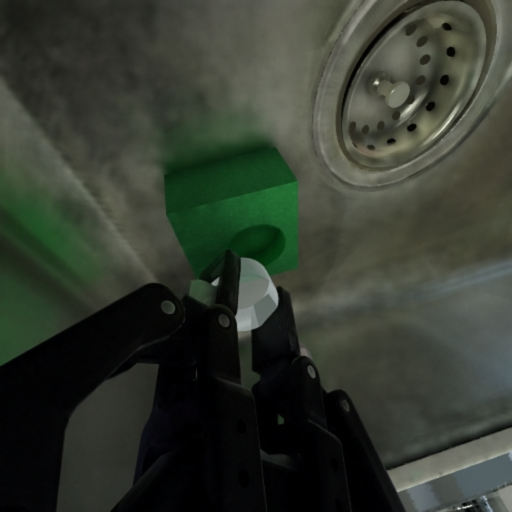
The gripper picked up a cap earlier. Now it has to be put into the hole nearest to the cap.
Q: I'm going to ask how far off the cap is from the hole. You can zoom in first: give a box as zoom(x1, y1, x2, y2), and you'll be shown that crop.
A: zoom(120, 170, 290, 340)
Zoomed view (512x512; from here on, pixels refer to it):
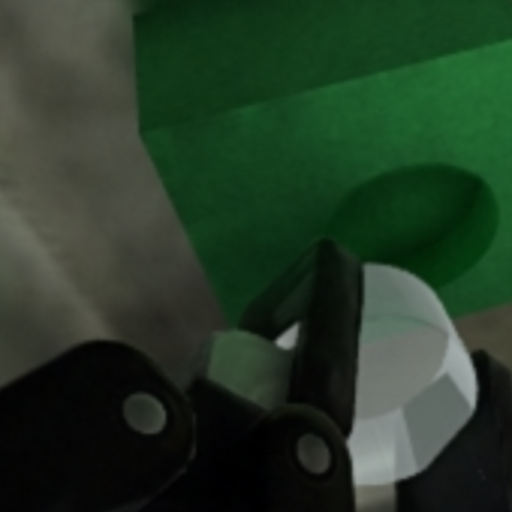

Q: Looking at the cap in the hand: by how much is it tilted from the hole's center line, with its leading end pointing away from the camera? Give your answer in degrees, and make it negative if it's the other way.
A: +22

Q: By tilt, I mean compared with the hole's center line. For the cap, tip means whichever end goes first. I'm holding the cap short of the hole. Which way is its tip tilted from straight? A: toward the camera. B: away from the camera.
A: B

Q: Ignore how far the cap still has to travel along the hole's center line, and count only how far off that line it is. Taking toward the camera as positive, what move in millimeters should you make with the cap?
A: 1.5 mm

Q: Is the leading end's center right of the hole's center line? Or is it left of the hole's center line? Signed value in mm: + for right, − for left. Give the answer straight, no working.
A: -13.4

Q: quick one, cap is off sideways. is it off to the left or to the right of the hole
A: to the left

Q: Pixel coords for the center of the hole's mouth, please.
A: (409, 236)

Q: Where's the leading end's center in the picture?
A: (361, 345)

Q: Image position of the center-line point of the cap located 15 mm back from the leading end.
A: (377, 396)

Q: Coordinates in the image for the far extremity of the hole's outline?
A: (424, 293)

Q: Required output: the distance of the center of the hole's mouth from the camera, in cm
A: 14.7 cm

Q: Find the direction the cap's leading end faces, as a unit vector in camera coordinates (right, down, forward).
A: [-0.21, -0.41, 0.89]

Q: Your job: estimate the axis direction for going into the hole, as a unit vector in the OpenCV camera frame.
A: [-0.25, -0.71, 0.66]

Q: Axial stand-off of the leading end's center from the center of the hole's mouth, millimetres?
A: 18.6 mm

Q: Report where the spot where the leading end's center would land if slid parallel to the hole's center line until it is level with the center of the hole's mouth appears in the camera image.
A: (339, 264)

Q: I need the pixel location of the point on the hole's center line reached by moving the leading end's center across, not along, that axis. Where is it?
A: (437, 315)
